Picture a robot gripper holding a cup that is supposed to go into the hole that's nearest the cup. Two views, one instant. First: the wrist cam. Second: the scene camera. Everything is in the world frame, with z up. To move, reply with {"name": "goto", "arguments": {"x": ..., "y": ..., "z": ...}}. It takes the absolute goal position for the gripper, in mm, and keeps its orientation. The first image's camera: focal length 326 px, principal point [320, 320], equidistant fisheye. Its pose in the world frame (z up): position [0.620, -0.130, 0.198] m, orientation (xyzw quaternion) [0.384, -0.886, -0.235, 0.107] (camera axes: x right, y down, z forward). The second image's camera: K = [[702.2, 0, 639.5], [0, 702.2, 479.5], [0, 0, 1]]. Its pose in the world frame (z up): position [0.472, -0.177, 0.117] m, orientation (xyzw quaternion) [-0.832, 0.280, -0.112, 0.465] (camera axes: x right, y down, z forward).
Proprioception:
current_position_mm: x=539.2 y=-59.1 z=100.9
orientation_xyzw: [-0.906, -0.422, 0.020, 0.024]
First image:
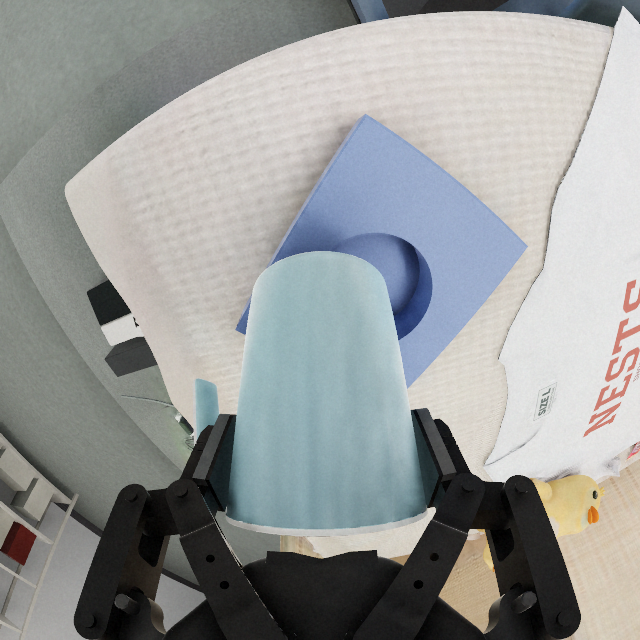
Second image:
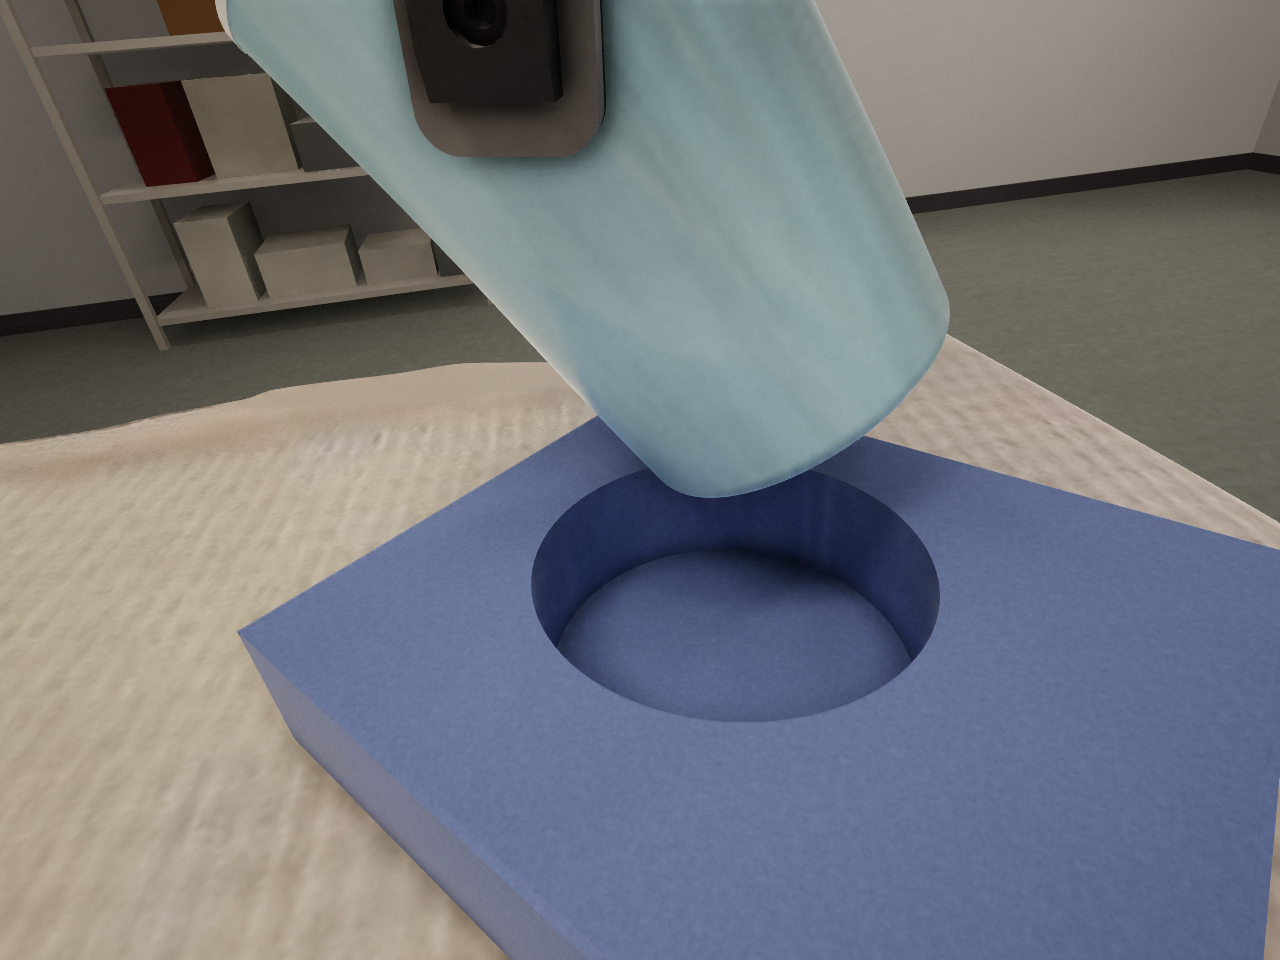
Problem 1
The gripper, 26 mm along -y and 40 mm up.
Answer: {"name": "goto", "arguments": {"x": 539.2, "y": -85.1, "z": 140.9}}
